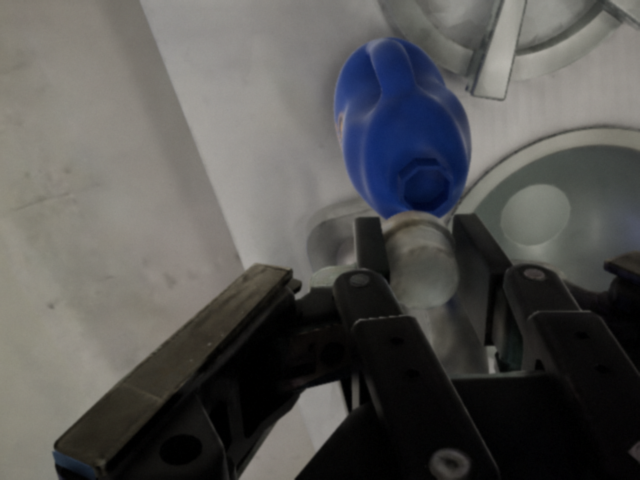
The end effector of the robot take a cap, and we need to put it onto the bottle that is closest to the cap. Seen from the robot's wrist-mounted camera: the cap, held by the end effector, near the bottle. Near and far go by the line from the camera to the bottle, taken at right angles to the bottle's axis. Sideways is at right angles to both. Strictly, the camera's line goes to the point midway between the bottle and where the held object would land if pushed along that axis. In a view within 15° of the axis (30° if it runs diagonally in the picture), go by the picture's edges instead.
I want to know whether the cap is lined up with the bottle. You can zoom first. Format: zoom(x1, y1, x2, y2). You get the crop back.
zoom(320, 110, 520, 310)
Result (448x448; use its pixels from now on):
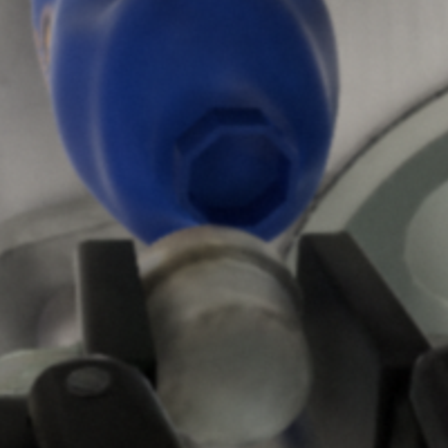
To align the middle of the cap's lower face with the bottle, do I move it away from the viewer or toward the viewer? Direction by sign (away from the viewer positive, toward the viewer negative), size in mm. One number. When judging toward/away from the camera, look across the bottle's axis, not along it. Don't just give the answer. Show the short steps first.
Leading end at (205, 310), bottle at (239, 181)
Gap along the axis ≈ 31.3 mm
Pushed straight on, it lands at (172, 216)
Its miss has a component of 5.7 px away from the viewer
Scale that way ≈ 5.72 px/mm
Offset = 5.7 / 5.72 = 1.0 mm
So: -1.0
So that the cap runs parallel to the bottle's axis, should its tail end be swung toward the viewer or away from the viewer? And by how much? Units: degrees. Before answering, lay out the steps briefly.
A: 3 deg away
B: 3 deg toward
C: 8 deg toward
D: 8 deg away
If it were straight, the cap would be seen about 30° from end-on
It's seen about 22° from end-on
Its tail end leans 30 - 22 = 8° toward the viewer, so its leading end points away from the viewer
So: D
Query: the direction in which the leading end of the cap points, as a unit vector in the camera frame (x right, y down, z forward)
[0.00, -0.34, 0.94]
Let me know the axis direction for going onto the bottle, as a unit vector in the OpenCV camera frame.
[-0.03, -0.46, 0.89]
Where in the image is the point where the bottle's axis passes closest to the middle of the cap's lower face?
(283, 271)
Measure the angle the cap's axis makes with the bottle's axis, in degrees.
8
